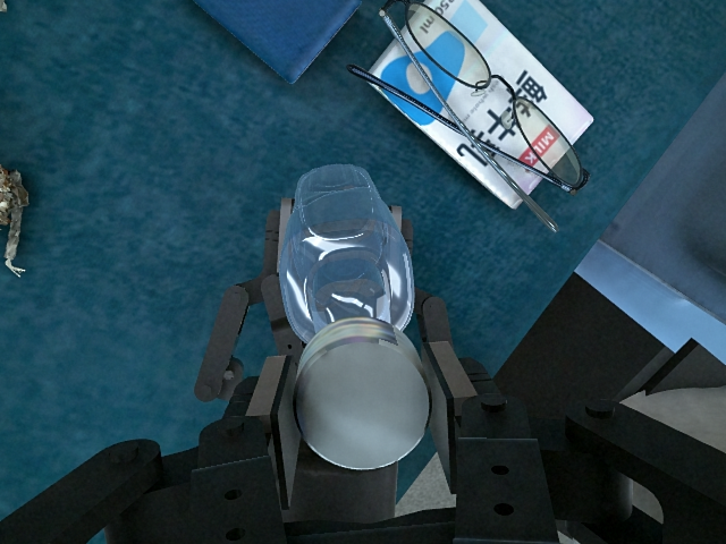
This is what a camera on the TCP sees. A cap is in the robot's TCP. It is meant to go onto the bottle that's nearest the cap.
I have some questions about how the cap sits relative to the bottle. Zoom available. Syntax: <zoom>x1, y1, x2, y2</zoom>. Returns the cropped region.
<zoom>210, 220, 500, 510</zoom>
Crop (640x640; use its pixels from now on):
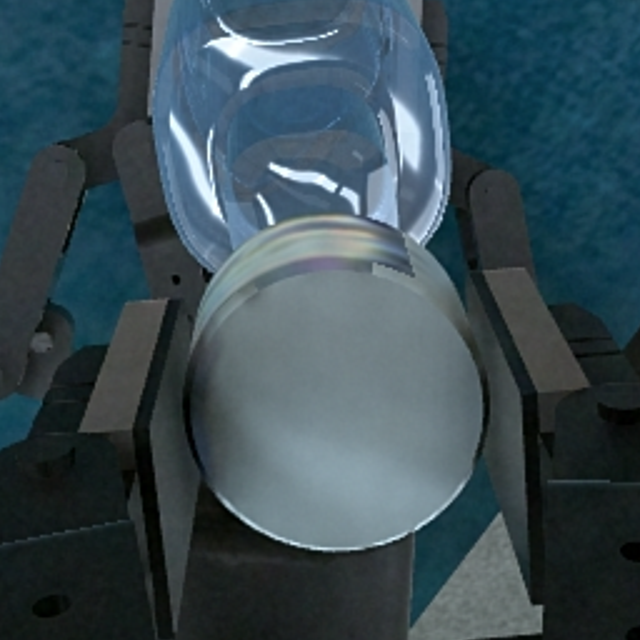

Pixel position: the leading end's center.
[331, 347]

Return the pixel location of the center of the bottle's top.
[312, 214]

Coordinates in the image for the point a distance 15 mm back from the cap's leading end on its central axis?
[337, 400]

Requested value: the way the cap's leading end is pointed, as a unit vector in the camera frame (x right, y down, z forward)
[-0.04, -0.22, 0.97]

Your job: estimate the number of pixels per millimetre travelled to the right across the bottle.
6.8

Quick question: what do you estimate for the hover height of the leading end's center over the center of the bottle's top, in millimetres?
37 mm

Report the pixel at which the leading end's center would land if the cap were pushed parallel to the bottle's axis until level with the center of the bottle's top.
[316, 225]

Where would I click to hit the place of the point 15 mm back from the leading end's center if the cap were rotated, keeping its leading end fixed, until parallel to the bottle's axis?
[340, 414]

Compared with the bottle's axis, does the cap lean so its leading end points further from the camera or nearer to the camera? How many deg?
further, 7°

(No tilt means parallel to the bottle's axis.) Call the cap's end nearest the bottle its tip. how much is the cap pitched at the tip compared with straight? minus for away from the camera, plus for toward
-7°

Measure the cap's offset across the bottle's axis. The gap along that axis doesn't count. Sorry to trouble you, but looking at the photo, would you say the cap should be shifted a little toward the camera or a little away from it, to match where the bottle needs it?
toward

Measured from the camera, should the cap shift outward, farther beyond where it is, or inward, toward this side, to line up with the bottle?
Inward
